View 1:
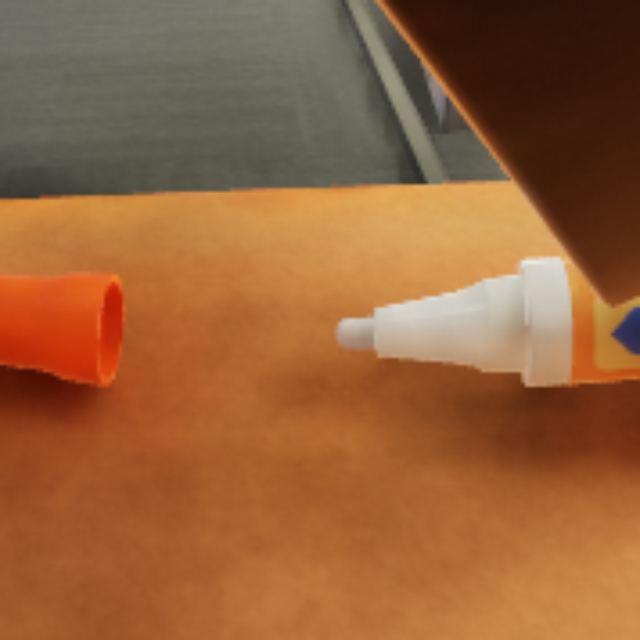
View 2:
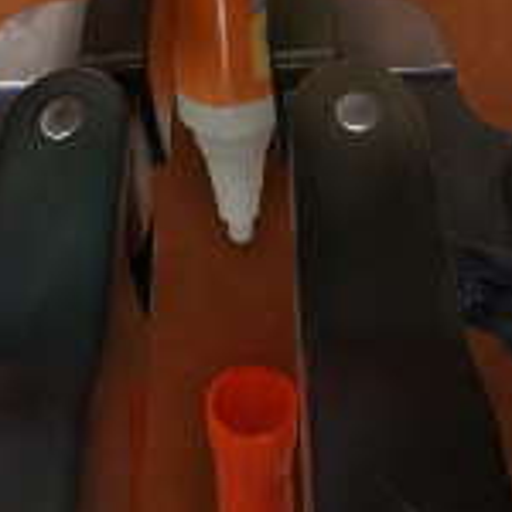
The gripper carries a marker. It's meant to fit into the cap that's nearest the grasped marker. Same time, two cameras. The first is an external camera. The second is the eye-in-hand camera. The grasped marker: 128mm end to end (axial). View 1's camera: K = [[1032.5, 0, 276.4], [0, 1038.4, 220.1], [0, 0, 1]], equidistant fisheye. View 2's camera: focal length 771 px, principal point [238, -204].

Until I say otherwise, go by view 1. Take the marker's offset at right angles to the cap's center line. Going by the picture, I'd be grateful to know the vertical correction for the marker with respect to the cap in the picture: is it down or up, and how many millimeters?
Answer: Down, 1.8 mm
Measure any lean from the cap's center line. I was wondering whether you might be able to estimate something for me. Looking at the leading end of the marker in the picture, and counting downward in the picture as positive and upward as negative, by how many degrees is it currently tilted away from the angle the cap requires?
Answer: +7°
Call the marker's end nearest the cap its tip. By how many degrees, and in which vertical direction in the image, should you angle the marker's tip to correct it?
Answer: 7° up
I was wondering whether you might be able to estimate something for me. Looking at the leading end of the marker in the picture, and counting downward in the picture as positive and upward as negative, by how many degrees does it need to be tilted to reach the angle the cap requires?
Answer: -7°
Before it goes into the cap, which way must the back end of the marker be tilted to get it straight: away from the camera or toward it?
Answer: The back end must be tilted 4° away from the camera.
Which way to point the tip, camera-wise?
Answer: Toward the camera.
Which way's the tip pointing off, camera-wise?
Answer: Away from the camera.
